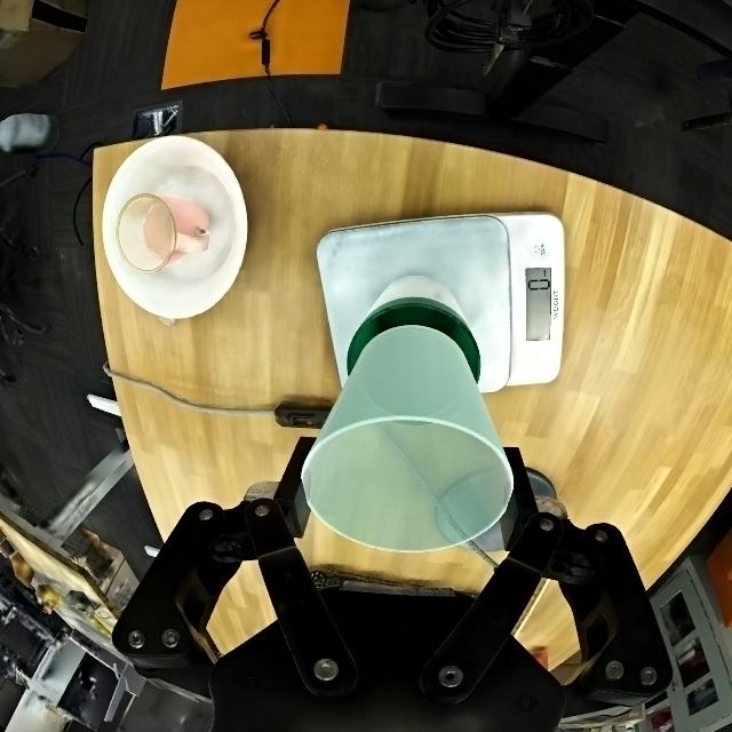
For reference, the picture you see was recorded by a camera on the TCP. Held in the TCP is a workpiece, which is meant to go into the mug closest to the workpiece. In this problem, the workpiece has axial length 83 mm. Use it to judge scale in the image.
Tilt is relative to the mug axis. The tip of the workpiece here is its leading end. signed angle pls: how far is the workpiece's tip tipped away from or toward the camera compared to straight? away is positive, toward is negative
-6°
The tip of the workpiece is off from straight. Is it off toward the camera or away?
toward
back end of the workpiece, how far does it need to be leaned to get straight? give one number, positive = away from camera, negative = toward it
-6°
